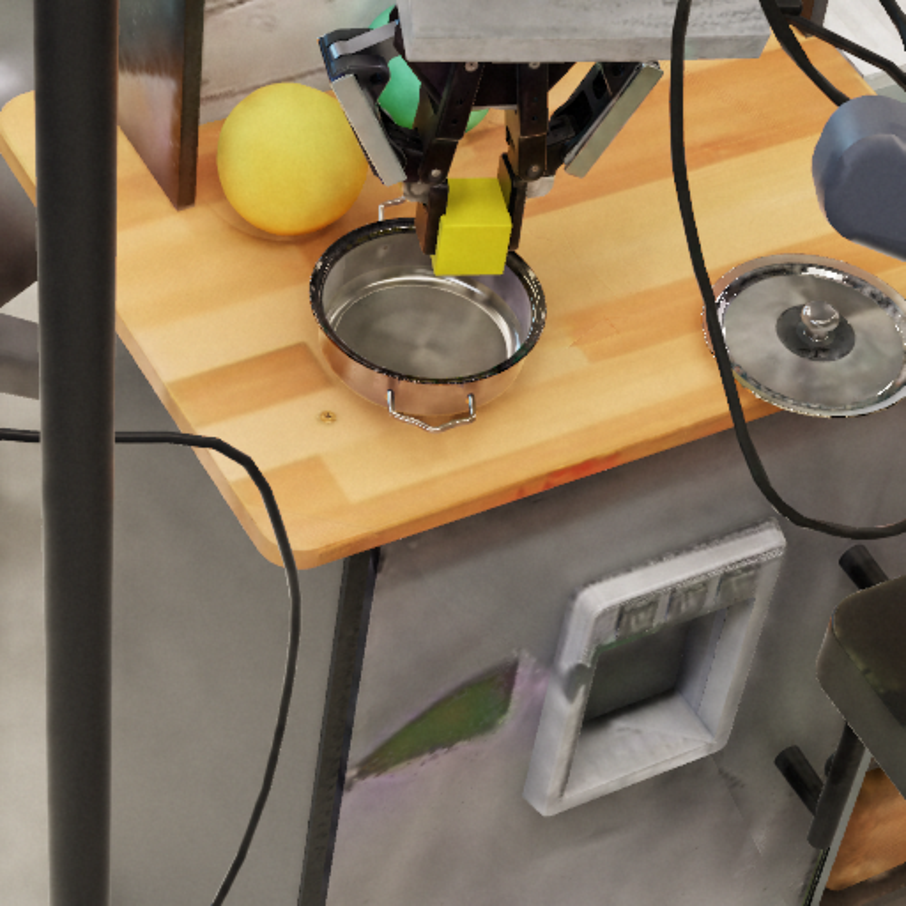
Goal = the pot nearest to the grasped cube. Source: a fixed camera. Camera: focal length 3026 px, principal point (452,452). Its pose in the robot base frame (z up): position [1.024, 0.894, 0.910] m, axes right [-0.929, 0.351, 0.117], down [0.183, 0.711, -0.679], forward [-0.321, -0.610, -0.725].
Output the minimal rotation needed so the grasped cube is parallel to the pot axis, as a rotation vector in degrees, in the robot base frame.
[1, 0, 0]
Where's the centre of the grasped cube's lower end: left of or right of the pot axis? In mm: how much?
right, 12 mm
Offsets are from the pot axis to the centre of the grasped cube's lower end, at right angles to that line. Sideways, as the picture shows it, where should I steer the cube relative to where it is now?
Further left
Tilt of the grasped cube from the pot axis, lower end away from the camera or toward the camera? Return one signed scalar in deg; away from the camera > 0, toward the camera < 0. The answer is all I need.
1
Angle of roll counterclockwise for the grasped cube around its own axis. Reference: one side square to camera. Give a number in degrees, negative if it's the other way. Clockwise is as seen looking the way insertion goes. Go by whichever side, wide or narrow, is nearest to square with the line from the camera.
15
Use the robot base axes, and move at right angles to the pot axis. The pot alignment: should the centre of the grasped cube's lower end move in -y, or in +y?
+y
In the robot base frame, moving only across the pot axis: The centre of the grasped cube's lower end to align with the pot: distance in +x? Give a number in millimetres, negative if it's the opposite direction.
16
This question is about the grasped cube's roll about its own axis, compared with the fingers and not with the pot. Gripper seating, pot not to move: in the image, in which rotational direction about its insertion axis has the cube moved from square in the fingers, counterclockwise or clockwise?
Clockwise
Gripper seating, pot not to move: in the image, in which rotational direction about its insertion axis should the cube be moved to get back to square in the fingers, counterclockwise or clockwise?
Counterclockwise
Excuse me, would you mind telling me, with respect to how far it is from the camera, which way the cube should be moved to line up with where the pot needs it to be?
Nearer the camera
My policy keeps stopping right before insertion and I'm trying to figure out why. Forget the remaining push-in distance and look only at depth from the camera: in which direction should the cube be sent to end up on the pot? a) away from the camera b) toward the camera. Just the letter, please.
b
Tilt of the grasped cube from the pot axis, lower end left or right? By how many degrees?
0 degrees
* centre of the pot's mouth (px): (428,298)
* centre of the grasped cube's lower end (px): (463,251)
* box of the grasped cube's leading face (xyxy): [424, 227, 503, 276]
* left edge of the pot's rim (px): (314,280)
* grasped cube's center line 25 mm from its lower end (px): (471,208)
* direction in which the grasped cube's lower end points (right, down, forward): [-0.12, 0.67, 0.73]
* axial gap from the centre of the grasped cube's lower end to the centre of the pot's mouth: 19 mm
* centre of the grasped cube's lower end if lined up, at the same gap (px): (433,266)
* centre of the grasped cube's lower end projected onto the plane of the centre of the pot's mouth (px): (458,283)
